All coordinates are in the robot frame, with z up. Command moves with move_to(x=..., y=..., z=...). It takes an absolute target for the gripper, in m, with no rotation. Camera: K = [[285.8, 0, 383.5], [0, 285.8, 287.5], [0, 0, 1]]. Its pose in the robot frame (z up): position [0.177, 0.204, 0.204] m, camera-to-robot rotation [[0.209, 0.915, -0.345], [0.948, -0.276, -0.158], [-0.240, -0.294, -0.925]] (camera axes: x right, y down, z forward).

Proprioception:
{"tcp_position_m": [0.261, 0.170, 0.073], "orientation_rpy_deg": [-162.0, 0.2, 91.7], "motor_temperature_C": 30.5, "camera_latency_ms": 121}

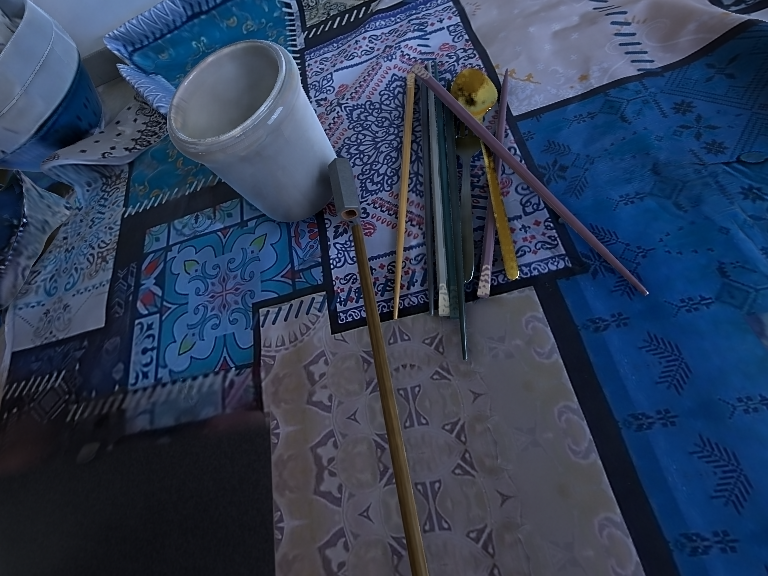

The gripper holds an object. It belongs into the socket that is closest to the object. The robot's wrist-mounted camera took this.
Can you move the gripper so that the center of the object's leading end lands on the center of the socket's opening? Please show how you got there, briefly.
Now at [0.261, 0.170, 0.073]
Move by [-0.014, -0.004, -0.003]
x: 0.261 - 0.014 = 0.247
y: 0.170 - 0.004 = 0.166
z: 0.073 - 0.003 = 0.070
Answer: move_to(x=0.247, y=0.166, z=0.070)
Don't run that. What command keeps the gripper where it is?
move_to(x=0.261, y=0.170, z=0.073)
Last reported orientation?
[-162.0, 0.2, 91.7]
